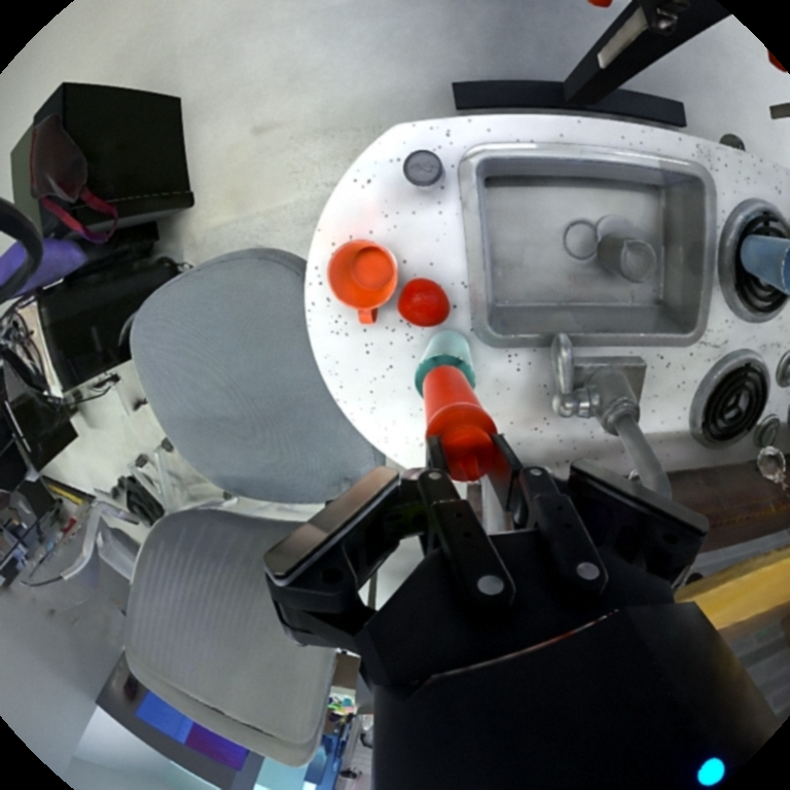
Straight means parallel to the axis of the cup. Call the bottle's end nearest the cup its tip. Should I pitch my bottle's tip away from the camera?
No.

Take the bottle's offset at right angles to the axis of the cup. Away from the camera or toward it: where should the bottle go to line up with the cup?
Away from it

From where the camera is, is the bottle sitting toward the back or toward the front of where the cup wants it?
front

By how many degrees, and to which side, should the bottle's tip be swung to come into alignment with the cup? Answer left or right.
10 degrees, right
